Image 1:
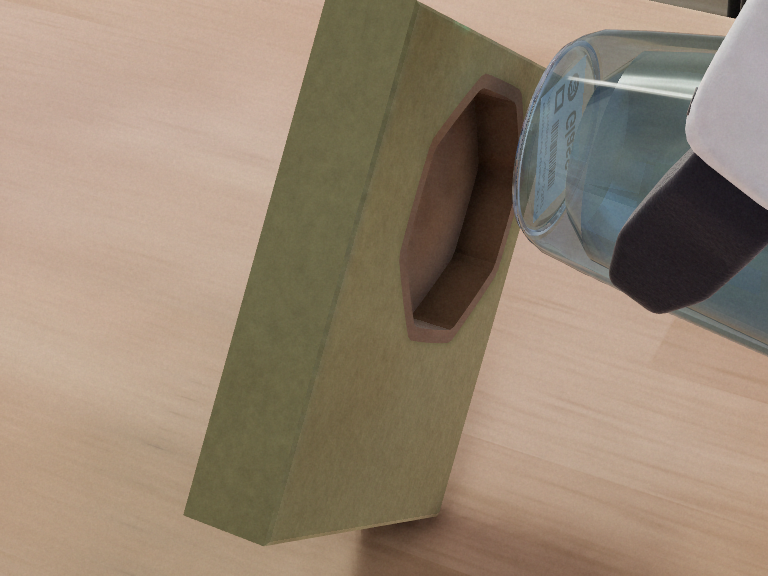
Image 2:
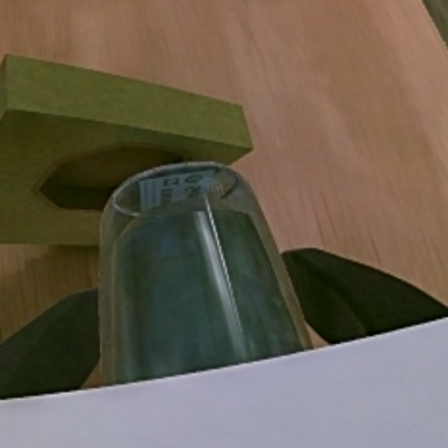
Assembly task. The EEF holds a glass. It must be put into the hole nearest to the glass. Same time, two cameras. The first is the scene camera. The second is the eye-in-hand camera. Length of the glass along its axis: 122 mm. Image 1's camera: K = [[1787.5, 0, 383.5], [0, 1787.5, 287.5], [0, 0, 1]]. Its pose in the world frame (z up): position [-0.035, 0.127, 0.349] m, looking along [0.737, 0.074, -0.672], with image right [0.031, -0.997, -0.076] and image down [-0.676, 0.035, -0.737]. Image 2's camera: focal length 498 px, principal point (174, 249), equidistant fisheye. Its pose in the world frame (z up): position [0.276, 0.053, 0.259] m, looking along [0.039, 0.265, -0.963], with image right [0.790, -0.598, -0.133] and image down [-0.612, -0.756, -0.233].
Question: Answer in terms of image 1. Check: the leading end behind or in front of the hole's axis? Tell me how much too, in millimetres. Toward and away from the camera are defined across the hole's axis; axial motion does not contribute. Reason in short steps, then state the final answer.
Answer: Image 1: leading end at (553, 137), hole at (466, 212)
Image 2: leading end at (174, 189), hole at (115, 182)
Let g be the gap along the axis, d the offset away from image 1's camera, and s the offset downward in image 1
s ≈ -22.0 mm
In image 1 it looks 14.8 mm out along the axis: 0.93 g + 0.37 d + 0.01 s = 14.8
In image 2 it looks 20.5 mm across the axis (right is positive): 0.85 d - 0.52 s = 20.5
Solving: g = 11.9 mm, d = 10.7 mm
Answer: 10.7 mm behind
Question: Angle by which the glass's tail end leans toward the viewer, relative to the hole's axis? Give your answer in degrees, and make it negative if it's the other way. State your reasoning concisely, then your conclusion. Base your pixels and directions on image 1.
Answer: Leading end at (553, 137)
20 mm back along its center line: (633, 158)
If it were straight, that would be at (633, 158)
The difference has a component of 0.2 px away from the viewer
At about 1.28 px/mm, that's 0.2 / 1.28 = 0.2 mm
Its tail end leans asin(0.2 / 20) = 1° that way, so its leading end points toward the viewer
Answer: -1
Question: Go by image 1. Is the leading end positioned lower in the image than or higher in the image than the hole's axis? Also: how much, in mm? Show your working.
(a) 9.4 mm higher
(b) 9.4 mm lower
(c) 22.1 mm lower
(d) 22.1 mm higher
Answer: Leading end at (553, 137), hole at (466, 212)
Gap along the axis ≈ 12.0 mm
Pushed straight in, it lands at (507, 125)
Its miss has a component of 94.6 px toward the top of the picture
Scale that way ≈ 4.29 px/mm
Offset = 94.6 / 4.29 = 22.1 mm
Answer: d
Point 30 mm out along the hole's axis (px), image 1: (585, 246)
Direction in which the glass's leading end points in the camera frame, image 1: [-0.88, -0.28, 0.39]
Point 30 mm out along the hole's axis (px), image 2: (127, 255)
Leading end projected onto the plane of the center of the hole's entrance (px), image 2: (168, 160)
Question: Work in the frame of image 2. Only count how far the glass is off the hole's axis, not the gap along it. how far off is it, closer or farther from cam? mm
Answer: closer, 12.1 mm
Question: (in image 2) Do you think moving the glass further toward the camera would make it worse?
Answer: Yes
